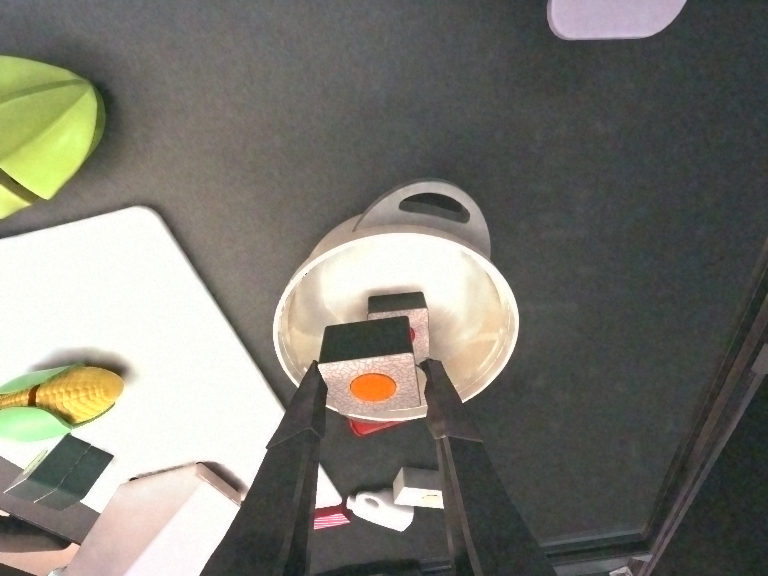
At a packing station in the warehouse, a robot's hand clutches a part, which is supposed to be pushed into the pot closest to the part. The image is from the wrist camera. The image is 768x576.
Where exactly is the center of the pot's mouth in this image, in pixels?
[396, 347]

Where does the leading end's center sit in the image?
[373, 347]

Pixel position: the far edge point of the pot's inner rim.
[398, 418]

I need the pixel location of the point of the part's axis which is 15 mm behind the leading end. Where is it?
[373, 374]

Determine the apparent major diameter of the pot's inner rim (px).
237 px

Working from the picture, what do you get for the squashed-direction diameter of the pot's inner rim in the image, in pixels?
179 px

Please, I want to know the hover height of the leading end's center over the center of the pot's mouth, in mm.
3.3 mm

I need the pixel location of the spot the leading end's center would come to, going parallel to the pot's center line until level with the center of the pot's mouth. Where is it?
[373, 342]

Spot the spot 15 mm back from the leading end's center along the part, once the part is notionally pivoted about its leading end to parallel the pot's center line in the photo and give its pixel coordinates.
[373, 372]

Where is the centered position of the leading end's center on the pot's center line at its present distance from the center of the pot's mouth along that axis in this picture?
[397, 352]

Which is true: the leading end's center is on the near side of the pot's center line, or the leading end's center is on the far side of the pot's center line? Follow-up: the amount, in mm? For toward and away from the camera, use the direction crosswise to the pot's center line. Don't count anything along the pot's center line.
near side, 3.8 mm

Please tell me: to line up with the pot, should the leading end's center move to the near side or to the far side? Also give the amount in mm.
far side, 3.8 mm

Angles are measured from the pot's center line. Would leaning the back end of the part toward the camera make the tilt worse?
No

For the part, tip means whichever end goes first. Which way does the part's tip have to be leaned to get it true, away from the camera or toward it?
Away

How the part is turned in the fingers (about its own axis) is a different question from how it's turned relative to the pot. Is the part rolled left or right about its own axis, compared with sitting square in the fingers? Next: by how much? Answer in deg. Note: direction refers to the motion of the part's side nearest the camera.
left, 8 degrees

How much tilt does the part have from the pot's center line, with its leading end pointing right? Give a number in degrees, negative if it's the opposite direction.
0

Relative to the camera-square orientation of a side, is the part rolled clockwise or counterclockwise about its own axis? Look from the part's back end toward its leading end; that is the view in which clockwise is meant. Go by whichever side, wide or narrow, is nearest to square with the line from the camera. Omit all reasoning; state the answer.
counterclockwise
